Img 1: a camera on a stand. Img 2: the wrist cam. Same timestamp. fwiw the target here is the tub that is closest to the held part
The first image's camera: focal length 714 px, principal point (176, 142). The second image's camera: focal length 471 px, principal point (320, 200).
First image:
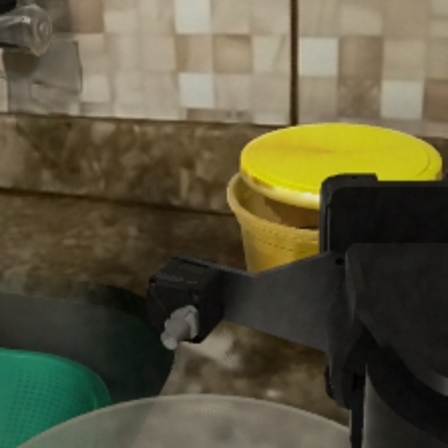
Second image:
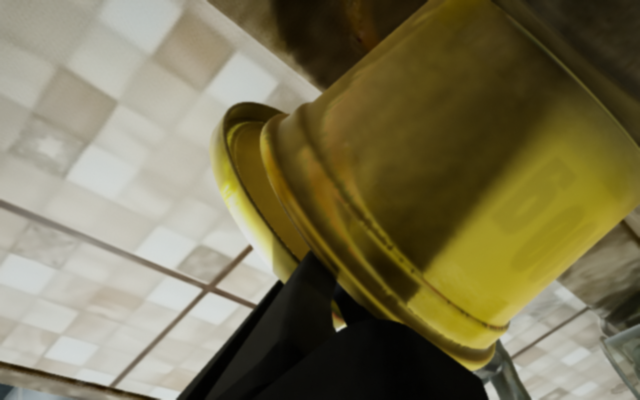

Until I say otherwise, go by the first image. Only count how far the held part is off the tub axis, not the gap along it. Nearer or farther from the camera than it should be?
farther

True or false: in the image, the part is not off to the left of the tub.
True
